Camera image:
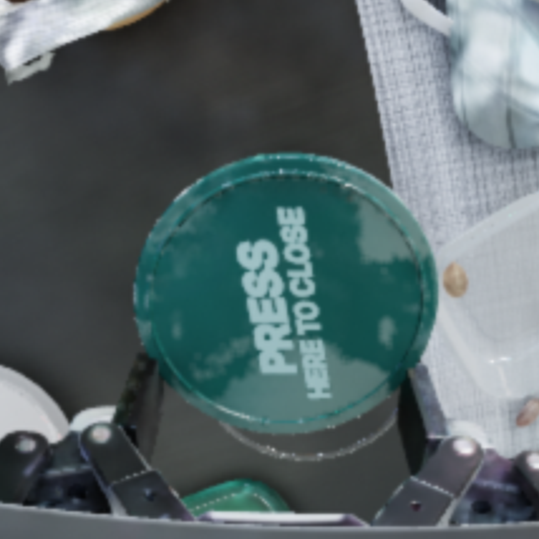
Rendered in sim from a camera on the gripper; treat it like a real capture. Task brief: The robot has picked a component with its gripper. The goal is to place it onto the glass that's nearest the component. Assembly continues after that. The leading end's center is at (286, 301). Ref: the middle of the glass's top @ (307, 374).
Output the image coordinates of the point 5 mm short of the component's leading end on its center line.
(286, 309)

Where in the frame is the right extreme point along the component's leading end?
(436, 300)

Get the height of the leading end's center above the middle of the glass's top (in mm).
9 mm

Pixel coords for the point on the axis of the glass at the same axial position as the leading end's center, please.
(307, 388)

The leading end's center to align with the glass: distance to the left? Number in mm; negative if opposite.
-6

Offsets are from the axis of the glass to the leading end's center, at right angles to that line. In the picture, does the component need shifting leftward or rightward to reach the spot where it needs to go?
It needs shifting rightward.

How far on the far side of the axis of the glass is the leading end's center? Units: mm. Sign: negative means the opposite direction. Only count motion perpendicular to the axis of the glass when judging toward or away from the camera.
-30

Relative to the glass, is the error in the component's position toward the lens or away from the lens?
Toward the lens

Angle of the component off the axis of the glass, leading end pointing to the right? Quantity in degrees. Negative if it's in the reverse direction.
-0.6
